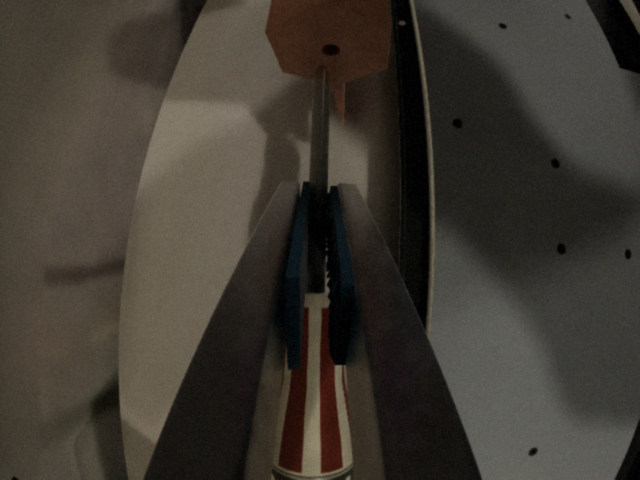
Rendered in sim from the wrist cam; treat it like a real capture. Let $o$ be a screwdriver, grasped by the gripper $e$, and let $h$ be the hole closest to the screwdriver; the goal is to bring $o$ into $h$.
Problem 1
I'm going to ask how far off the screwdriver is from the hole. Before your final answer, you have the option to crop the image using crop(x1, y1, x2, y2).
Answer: crop(260, 20, 360, 120)
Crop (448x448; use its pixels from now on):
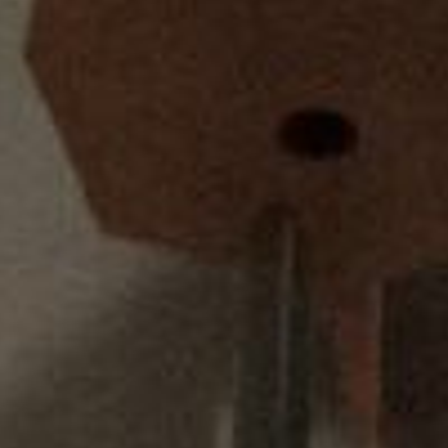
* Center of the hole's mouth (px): (317, 134)
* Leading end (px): (279, 177)
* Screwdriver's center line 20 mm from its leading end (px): (271, 383)
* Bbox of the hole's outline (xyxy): [276, 109, 358, 159]
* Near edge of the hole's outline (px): (319, 108)
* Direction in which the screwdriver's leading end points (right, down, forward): [0.03, -0.99, 0.10]
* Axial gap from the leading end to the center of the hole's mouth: 3.2 mm
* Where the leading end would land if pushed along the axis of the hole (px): (280, 148)
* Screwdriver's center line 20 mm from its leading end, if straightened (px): (269, 384)
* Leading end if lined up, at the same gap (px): (316, 164)
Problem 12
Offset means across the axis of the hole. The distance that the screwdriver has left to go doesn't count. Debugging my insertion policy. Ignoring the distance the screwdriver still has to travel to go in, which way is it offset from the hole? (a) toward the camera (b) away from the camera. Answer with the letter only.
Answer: b
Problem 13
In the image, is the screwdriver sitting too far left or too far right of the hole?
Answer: Left
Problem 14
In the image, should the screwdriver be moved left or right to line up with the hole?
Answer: Right
